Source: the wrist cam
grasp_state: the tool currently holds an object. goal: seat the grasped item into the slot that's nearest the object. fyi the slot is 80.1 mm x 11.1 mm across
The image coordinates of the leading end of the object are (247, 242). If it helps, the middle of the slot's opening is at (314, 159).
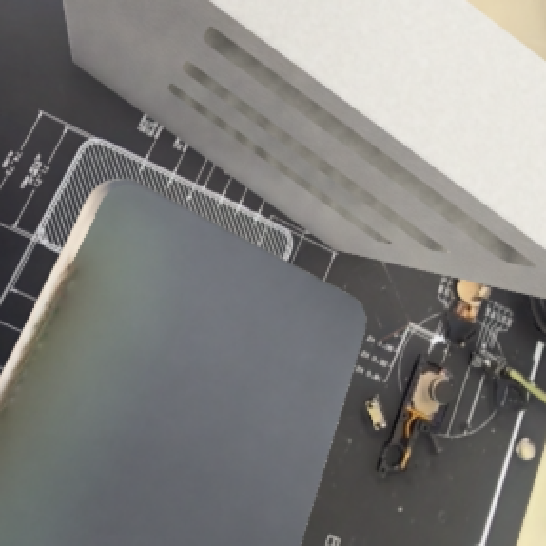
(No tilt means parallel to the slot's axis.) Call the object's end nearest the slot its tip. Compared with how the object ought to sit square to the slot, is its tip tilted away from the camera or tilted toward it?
Away from the camera
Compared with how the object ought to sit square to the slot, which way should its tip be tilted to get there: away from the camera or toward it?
Toward it
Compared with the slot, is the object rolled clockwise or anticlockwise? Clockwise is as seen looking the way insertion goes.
Clockwise
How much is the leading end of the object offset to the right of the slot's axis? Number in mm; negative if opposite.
-2.8
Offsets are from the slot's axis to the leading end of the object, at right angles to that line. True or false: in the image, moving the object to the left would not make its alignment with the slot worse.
False
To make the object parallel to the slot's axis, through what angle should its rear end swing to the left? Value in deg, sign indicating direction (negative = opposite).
11
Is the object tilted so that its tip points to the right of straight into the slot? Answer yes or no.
no
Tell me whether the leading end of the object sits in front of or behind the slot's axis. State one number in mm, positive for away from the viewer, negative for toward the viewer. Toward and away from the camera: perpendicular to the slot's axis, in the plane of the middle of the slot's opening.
-1.6
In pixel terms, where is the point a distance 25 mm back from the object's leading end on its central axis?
(206, 348)
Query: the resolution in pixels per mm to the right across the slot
4.1
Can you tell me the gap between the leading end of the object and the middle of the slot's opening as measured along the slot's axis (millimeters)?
26.0 mm
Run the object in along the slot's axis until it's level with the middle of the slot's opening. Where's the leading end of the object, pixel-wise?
(305, 152)
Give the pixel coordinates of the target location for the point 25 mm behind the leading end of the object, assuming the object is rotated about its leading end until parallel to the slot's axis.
(187, 336)
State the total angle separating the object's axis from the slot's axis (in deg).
12°
